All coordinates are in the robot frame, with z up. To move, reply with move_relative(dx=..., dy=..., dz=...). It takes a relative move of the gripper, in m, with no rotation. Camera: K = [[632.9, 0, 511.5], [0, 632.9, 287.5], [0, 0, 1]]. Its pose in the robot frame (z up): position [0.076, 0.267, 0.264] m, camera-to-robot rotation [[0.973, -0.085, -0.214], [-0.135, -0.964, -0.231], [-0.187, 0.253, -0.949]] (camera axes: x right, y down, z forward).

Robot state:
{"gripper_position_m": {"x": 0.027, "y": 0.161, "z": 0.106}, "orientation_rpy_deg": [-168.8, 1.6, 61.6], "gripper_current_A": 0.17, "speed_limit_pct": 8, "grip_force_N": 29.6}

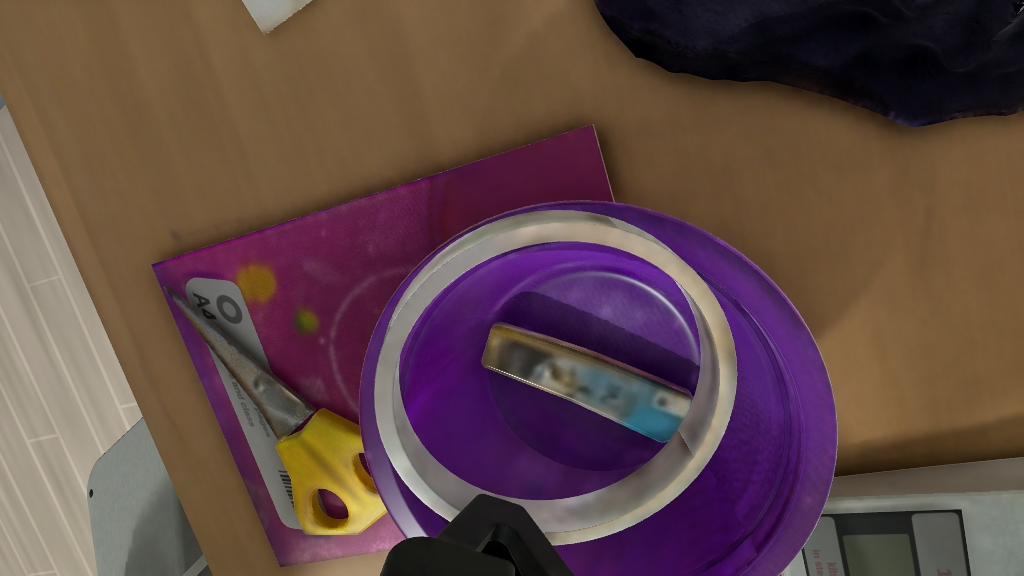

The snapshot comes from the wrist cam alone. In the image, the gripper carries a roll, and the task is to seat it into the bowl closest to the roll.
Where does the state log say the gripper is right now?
{"x": 0.027, "y": 0.161, "z": 0.106}

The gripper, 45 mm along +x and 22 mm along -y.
move_relative(dx=0.045, dy=-0.022, dz=0.000)
